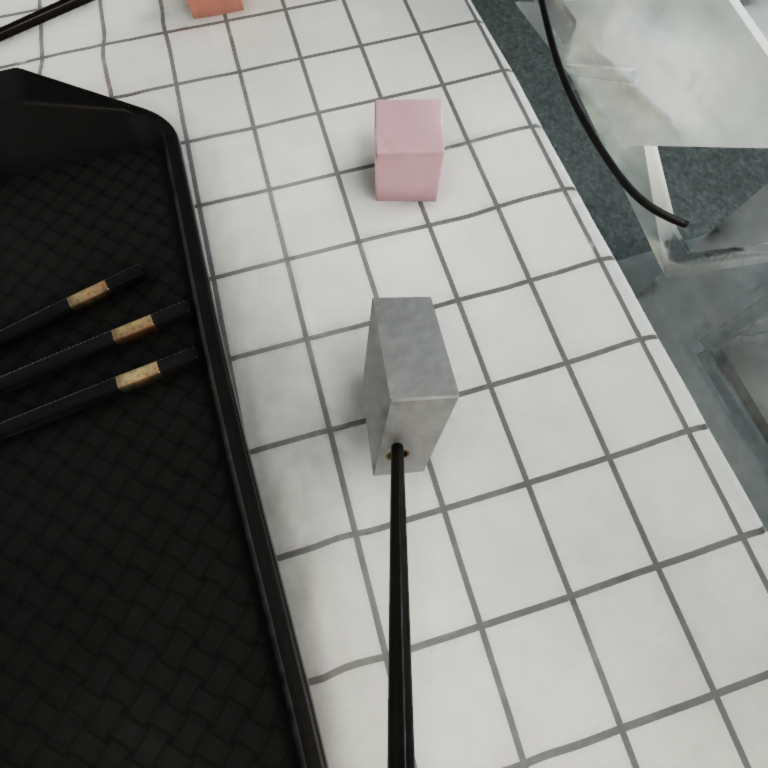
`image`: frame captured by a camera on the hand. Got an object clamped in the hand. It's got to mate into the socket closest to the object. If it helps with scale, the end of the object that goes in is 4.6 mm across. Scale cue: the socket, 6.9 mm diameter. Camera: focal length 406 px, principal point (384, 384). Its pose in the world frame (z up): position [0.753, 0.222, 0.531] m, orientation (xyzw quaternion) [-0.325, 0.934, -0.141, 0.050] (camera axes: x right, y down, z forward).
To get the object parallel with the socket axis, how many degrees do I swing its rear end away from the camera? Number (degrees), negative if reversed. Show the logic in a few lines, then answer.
If it were straight, the object would be seen about 65° from end-on
It's seen about 60° from end-on
Its rear end leans 65 - 60 = 5° towards the camera, so its leading end points away from the camera
Answer: 5
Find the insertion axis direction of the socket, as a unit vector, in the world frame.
[0.70, -0.65, -0.29]
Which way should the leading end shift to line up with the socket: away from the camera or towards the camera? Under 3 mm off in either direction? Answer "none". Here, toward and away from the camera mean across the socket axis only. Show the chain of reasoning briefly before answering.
Leading end at (397, 444), socket at (397, 455)
Gap along the axis ≈ 0.4 mm
Pushed straight in, it lands at (397, 443)
Its miss has a component of 11.5 px towards the camera
Scale that way ≈ 1.25 px/mm
Offset = 11.5 / 1.25 = 9.2 mm
Answer: away
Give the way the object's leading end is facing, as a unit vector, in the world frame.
[0.57, -0.74, -0.36]
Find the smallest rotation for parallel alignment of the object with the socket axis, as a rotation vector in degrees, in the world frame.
[-1, -5, 8]
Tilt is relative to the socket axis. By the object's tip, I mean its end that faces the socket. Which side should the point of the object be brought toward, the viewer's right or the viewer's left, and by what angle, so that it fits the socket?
The viewer's left, 8°
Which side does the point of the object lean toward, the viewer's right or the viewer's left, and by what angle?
The viewer's right, 8°
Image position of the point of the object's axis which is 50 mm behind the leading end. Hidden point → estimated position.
(399, 618)
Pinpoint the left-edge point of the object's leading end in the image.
(391, 444)
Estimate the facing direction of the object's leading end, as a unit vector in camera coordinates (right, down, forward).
[0.01, -0.79, 0.62]
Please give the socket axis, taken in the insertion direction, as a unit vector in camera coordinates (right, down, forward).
[-0.14, -0.82, 0.56]
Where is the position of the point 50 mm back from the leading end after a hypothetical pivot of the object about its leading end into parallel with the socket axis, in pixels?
(427, 618)
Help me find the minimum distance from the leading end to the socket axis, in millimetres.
9.2 mm
